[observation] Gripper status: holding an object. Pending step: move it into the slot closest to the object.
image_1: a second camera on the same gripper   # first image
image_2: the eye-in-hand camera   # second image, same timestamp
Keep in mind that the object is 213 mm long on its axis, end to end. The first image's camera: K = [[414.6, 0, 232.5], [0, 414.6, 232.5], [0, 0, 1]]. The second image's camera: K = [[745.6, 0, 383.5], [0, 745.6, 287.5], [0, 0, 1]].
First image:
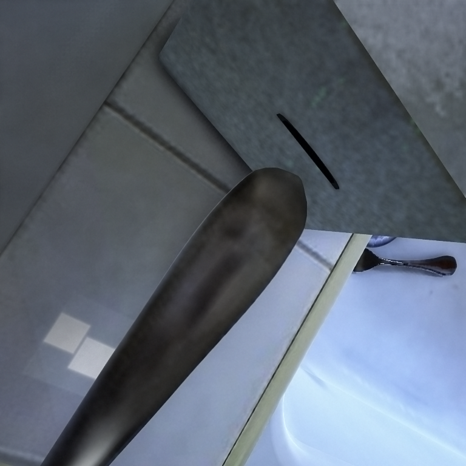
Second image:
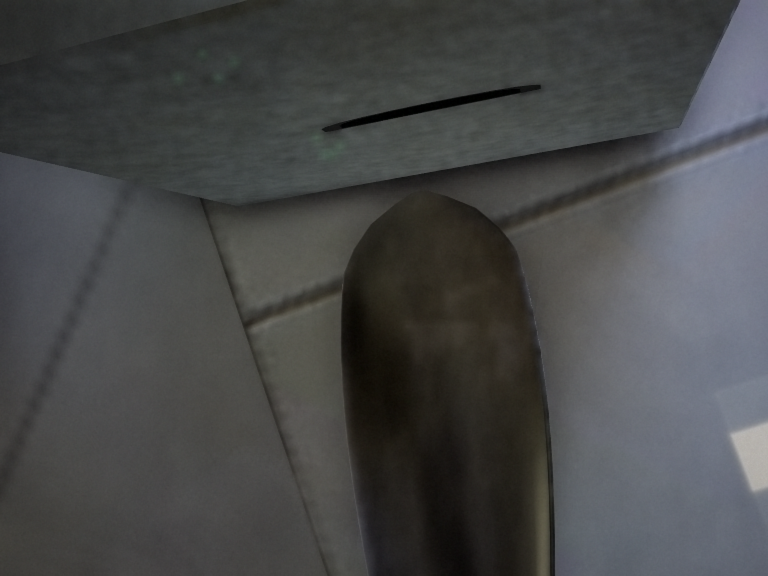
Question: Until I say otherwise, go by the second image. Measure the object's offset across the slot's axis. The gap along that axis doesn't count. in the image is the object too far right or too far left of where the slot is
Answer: too far left

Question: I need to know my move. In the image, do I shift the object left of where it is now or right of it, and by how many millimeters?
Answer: Right of it, 2.0 mm

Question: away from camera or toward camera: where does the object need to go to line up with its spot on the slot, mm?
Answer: away from camera, 7.0 mm

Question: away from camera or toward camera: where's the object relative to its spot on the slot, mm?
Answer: toward camera, 7.0 mm

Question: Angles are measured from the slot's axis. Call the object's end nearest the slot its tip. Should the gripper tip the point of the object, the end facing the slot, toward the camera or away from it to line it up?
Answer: Toward the camera

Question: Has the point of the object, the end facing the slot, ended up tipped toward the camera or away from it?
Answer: Away from it
